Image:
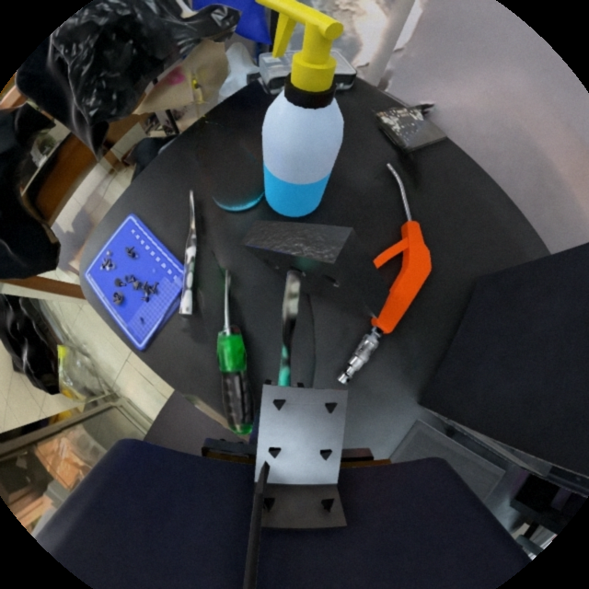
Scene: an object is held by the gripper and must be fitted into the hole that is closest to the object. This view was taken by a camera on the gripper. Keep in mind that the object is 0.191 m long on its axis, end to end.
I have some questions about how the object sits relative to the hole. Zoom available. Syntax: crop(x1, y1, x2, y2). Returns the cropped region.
crop(260, 230, 360, 330)
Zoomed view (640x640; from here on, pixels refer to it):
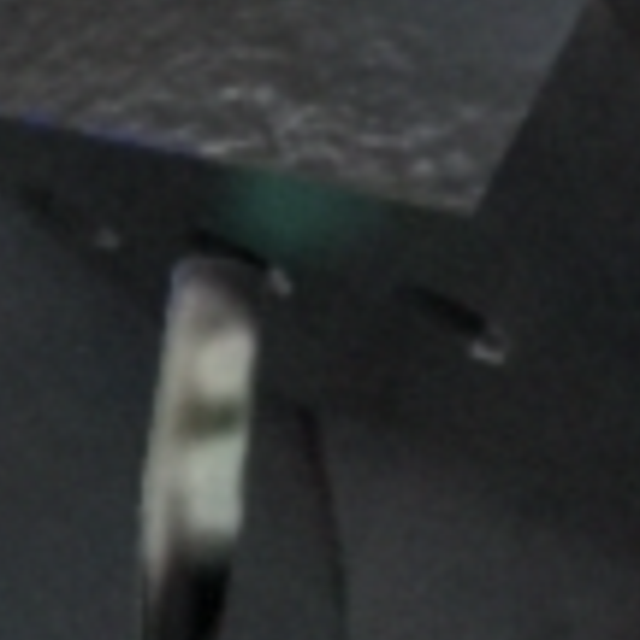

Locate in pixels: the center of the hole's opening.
(236, 262)

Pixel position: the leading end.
(221, 269)

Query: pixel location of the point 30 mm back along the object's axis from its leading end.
(188, 511)

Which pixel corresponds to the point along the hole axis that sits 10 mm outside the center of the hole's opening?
(198, 328)

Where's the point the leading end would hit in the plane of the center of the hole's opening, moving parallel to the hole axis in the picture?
(238, 240)

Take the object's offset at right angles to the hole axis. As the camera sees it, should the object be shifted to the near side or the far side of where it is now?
the far side

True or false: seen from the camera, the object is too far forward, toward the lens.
True

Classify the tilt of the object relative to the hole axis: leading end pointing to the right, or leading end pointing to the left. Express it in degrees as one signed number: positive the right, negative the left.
-22

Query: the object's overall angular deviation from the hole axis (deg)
22°
